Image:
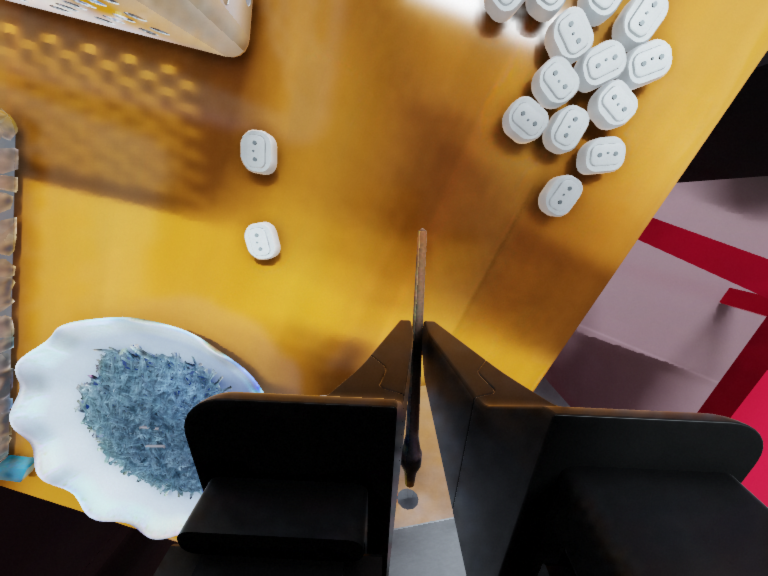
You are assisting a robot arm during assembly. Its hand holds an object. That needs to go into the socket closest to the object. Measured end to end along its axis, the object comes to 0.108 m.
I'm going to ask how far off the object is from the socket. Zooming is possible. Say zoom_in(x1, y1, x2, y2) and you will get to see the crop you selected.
zoom_in(360, 410, 490, 540)
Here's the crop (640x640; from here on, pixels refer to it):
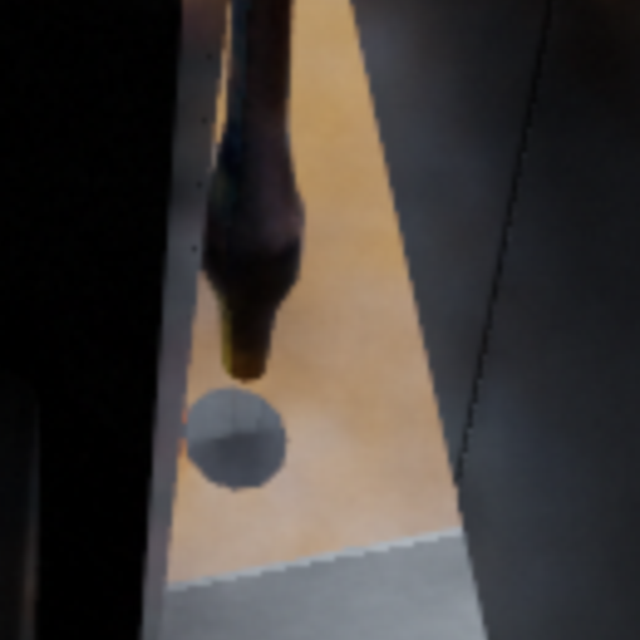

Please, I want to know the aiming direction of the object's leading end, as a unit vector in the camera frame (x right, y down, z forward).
[-0.03, 0.98, 0.20]

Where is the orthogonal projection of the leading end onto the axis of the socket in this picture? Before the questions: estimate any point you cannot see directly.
[242, 339]

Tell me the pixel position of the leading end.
[244, 362]

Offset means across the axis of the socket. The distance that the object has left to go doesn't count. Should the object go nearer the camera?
No

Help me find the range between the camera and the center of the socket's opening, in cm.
16.0 cm

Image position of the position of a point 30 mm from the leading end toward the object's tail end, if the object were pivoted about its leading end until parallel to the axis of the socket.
[266, 79]

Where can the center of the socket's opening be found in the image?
[234, 436]

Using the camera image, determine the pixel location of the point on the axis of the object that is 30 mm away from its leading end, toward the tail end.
[260, 58]

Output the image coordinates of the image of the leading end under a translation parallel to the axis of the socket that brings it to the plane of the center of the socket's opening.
[236, 461]

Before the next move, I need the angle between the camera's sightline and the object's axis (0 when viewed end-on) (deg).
44.3°

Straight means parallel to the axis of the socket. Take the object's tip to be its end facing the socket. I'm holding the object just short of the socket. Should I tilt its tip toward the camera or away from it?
Away from the camera.
